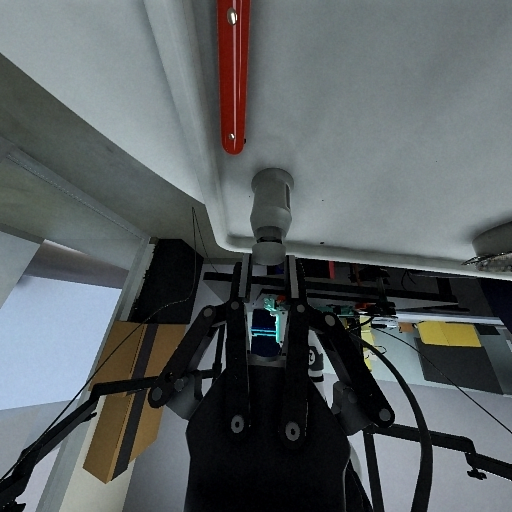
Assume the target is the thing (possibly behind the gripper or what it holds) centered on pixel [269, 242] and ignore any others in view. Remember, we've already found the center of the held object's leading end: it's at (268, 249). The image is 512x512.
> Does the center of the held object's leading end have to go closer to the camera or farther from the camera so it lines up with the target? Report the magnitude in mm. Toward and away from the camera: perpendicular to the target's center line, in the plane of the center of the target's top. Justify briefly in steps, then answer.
Leading end at (268, 249), target at (269, 242)
Gap along the axis ≈ 8.5 mm
Pushed straight on, it lands at (269, 240)
Its miss has a component of 1.7 px closer to the camera
Scale that way ≈ 0.53 px/mm
Offset = 1.7 / 0.53 = 3.2 mm
=> 3.2 mm farther
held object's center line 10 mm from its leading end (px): (268, 260)
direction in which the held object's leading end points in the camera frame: [0.06, -0.92, 0.38]
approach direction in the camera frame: [0.08, -0.92, 0.38]
